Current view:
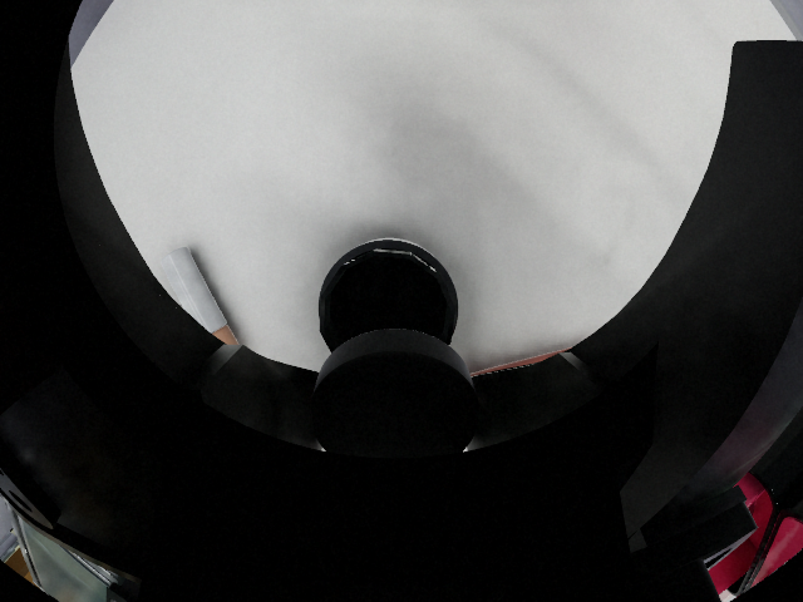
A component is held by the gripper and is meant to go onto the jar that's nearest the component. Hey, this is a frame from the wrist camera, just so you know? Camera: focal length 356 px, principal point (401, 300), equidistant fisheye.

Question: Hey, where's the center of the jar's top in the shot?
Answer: (386, 320)
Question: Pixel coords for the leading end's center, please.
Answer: (394, 396)
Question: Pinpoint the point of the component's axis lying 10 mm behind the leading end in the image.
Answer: (394, 418)
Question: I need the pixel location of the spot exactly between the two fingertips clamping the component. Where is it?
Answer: (394, 372)
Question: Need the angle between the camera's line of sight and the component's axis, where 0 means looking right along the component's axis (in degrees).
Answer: 39
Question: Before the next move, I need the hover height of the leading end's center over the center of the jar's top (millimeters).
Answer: 5.7
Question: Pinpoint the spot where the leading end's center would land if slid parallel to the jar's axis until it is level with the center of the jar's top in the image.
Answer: (394, 388)
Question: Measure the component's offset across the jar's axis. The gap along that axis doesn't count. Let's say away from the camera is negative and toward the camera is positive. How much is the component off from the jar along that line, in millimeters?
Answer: -22.1 mm
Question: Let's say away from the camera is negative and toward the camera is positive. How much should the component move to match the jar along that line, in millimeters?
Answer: +22.1 mm
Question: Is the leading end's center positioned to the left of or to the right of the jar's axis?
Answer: right
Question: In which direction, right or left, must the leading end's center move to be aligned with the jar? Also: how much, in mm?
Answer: 4.3 mm left
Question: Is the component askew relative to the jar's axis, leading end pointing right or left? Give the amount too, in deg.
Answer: 2° left
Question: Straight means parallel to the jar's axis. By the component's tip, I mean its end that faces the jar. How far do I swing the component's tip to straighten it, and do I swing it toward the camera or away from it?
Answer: 11°, away from the camera
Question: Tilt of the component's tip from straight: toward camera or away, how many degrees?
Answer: Toward, 11°
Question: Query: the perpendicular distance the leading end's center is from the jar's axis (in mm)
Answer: 22.5
